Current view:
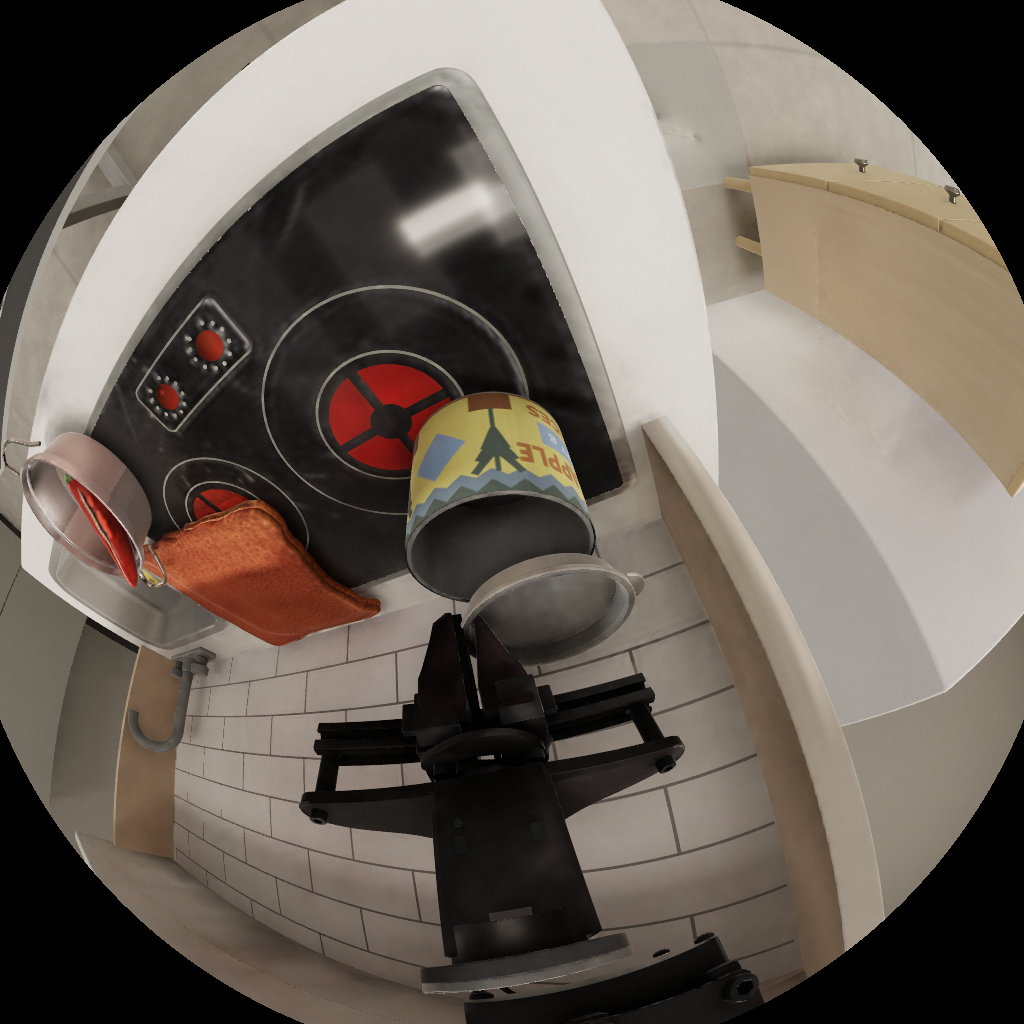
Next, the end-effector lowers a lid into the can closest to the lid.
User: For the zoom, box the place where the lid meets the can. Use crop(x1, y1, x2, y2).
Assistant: crop(360, 350, 700, 690)
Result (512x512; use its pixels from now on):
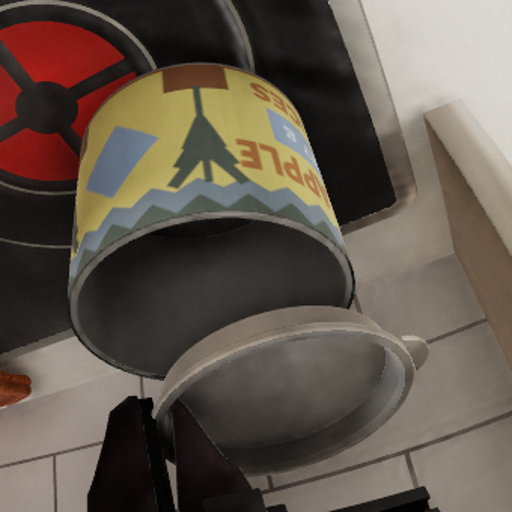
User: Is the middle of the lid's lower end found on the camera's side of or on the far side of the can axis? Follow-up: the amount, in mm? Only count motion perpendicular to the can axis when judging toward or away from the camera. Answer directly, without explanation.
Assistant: 25.0 mm to the far side
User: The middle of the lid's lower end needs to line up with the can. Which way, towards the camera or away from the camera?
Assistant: Towards
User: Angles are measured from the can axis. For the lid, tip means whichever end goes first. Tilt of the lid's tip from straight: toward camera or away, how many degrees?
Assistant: Away, 6°
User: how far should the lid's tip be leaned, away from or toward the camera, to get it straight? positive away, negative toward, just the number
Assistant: -6°
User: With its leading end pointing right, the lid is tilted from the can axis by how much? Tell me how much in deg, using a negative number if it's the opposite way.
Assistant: -5
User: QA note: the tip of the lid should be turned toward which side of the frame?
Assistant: Right
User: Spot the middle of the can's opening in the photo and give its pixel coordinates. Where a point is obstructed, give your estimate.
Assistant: (213, 313)
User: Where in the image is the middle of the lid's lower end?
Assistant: (277, 384)
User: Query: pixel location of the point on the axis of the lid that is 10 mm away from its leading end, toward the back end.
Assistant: (287, 418)
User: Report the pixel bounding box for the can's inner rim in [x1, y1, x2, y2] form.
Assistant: [77, 219, 345, 378]
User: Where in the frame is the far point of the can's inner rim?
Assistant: (228, 376)
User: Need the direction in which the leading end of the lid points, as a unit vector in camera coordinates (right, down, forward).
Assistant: [-0.19, -0.66, 0.73]
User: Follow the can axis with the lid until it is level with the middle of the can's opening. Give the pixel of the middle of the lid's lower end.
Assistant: (273, 360)
